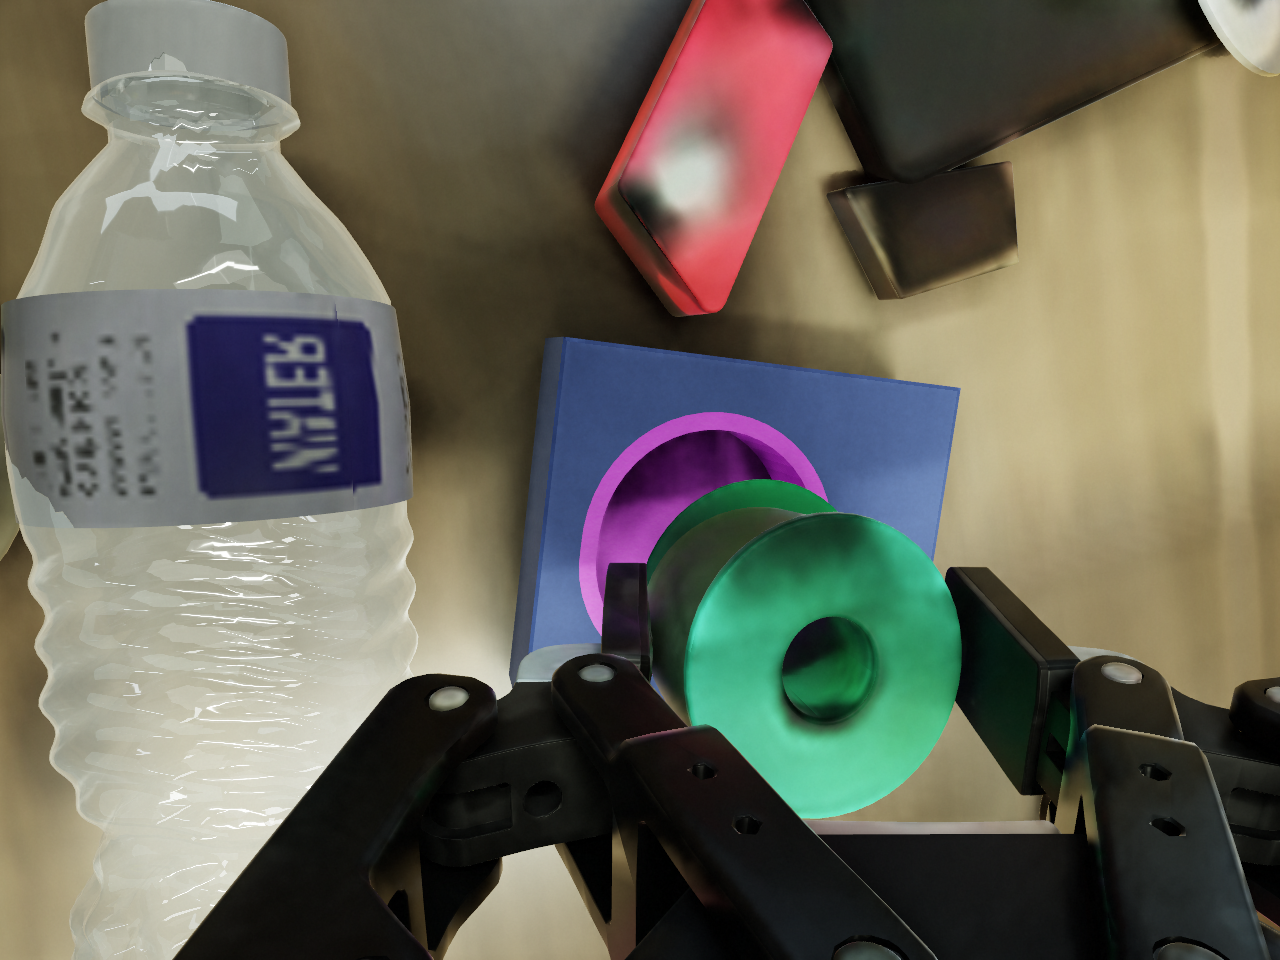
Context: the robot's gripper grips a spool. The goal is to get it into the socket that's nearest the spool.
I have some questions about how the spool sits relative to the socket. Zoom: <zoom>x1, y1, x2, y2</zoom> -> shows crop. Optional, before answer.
<zoom>460, 290, 1020, 850</zoom>
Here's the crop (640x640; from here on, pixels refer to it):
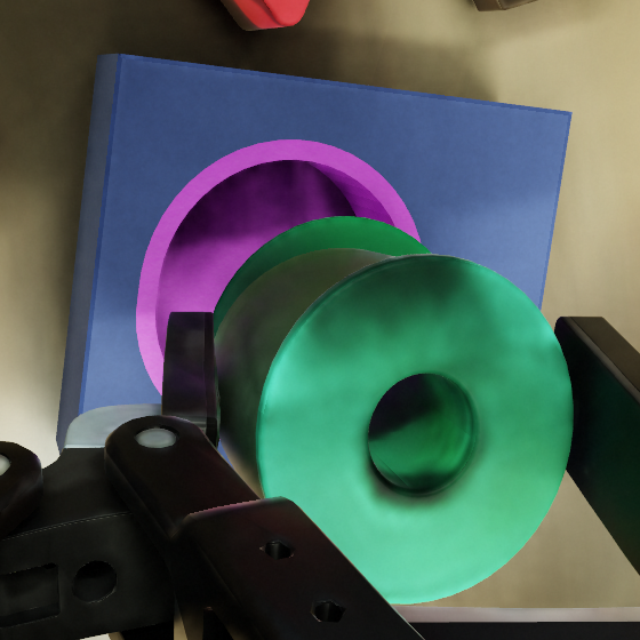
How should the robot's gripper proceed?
Move the spool 4 mm left and 7 mm up in the image. Then guide it straight in.
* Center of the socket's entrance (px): (285, 297)
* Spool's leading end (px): (337, 359)
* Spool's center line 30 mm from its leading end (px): (407, 414)
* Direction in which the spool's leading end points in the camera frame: [-0.23, -0.14, 0.96]
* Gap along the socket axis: 18 mm
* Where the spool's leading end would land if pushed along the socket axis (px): (304, 333)
